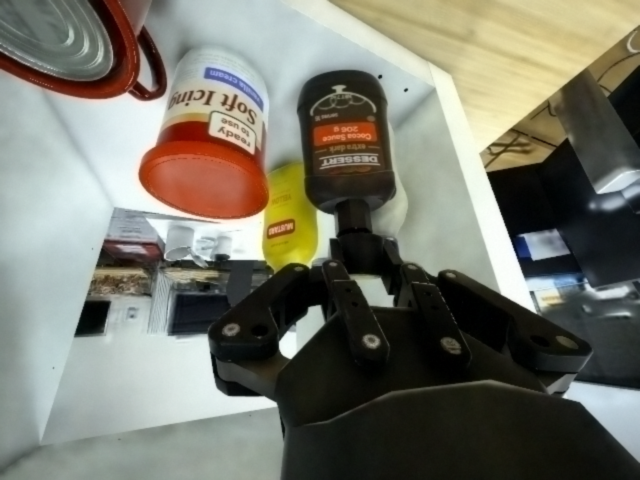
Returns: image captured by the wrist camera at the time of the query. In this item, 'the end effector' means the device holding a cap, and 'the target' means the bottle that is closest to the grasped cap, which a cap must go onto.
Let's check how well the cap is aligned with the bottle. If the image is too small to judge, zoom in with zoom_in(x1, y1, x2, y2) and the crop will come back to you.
zoom_in(310, 210, 410, 310)
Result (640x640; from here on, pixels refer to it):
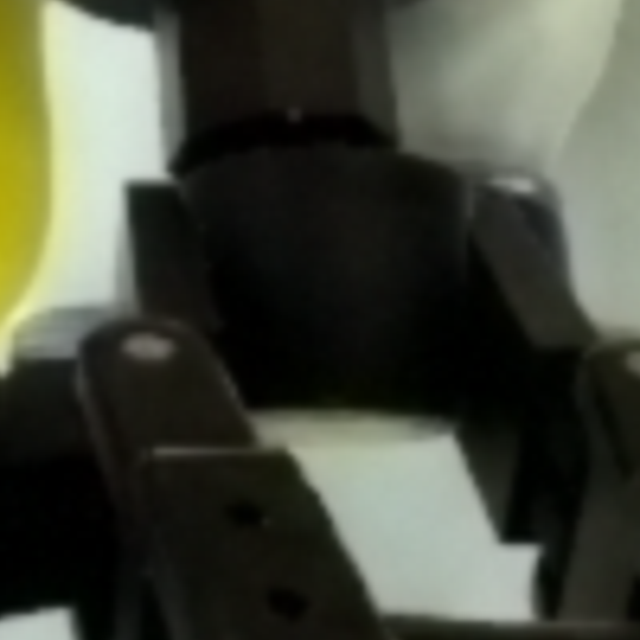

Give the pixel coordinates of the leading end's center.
[321, 191]

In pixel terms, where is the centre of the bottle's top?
[281, 158]

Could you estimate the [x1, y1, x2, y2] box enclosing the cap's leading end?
[176, 144, 471, 230]

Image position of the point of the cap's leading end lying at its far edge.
[324, 230]

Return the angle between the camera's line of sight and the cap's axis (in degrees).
73°

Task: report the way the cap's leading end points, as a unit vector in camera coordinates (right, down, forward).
[0.04, -0.96, 0.29]

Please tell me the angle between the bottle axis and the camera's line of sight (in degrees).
68°

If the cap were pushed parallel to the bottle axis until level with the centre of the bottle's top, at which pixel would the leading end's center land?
[317, 151]

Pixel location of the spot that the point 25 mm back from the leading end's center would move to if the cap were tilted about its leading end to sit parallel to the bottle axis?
[344, 414]

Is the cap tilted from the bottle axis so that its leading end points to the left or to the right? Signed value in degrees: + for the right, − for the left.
5

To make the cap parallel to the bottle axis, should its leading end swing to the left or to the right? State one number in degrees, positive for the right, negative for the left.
-5
